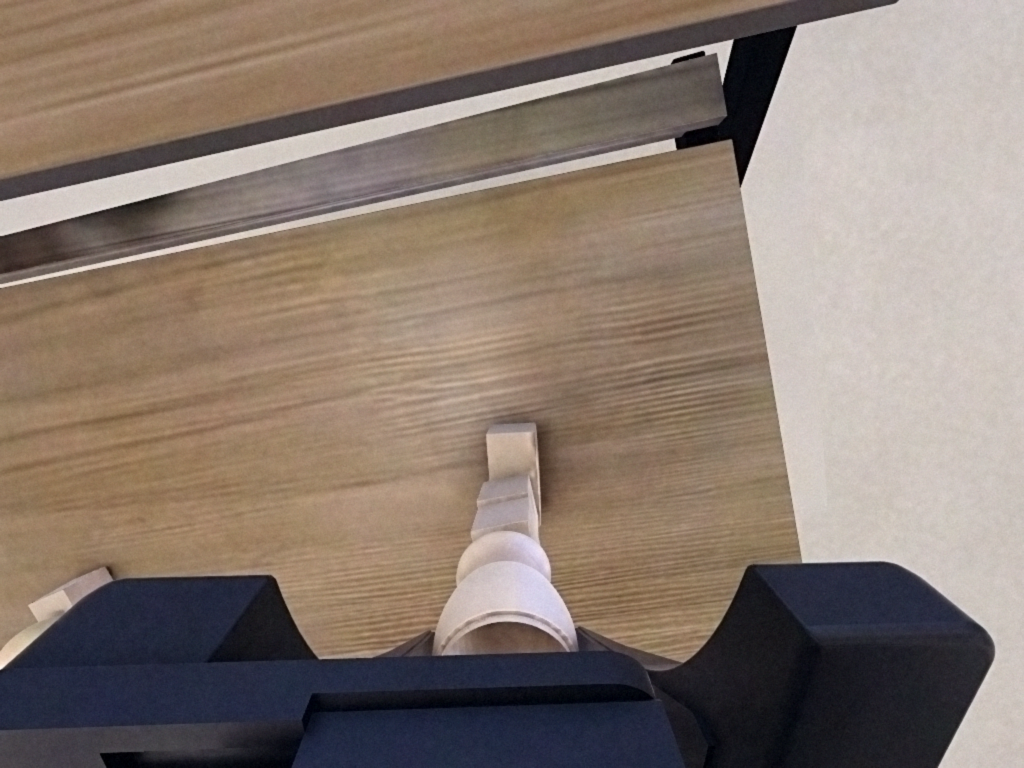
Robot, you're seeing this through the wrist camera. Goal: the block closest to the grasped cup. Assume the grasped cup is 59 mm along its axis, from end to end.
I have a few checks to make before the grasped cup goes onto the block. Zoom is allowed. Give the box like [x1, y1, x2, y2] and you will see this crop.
[390, 470, 600, 680]
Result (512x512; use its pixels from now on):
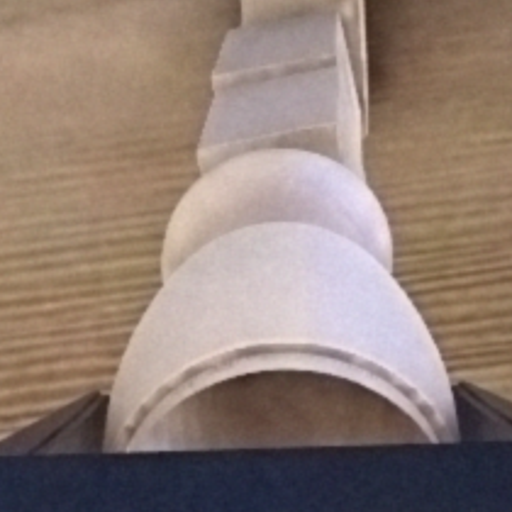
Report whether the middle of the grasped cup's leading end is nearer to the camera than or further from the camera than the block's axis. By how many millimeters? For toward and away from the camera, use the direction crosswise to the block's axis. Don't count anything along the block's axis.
2.7 mm nearer
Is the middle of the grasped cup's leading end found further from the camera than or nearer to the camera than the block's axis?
nearer
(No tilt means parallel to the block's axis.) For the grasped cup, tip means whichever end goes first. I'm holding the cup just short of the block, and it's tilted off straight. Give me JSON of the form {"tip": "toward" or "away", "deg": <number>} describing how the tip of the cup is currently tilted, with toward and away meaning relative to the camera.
{"tip": "away", "deg": 2}
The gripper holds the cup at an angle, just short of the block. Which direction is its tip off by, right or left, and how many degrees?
Left, 5 degrees
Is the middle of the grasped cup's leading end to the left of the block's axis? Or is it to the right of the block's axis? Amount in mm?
0.4 mm right
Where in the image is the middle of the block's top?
[281, 207]
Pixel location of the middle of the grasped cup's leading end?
[277, 255]
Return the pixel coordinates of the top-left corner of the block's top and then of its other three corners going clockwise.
[192, 152], [336, 123], [369, 261], [227, 288]
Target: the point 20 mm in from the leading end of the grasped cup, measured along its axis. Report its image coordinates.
[279, 326]
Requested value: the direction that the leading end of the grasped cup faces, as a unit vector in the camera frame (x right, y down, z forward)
[-0.03, -0.12, 0.99]
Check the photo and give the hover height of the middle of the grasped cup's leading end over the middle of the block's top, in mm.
20.7
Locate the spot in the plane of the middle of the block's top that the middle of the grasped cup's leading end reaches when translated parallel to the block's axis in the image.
[284, 194]
